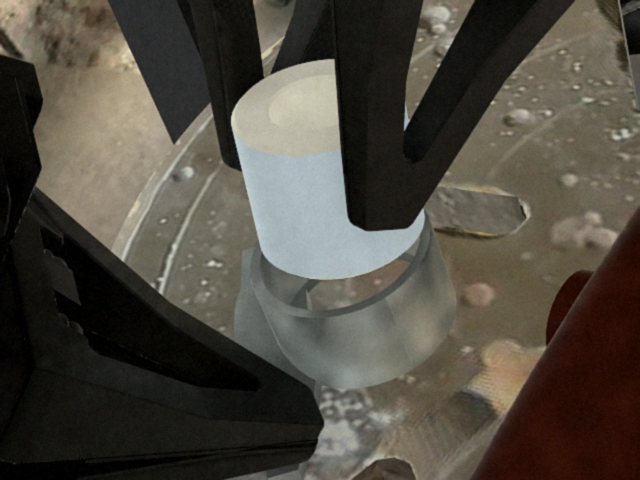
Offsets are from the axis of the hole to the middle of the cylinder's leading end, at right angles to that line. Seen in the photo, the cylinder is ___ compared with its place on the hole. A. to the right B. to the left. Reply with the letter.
A
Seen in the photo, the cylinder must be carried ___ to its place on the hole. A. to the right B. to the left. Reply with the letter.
B
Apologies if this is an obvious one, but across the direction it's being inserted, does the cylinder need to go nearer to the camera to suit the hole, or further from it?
further
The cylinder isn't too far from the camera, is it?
No, it isn't.
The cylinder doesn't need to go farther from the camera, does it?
Yes, it does.
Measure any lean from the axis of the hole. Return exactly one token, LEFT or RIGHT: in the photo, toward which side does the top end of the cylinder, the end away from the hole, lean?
RIGHT
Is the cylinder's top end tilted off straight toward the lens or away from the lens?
Away from the lens, 6 degrees.
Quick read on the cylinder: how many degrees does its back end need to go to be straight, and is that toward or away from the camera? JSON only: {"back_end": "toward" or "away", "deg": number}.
{"back_end": "toward", "deg": 6}
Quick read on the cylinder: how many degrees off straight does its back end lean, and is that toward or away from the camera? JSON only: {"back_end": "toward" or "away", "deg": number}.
{"back_end": "away", "deg": 6}
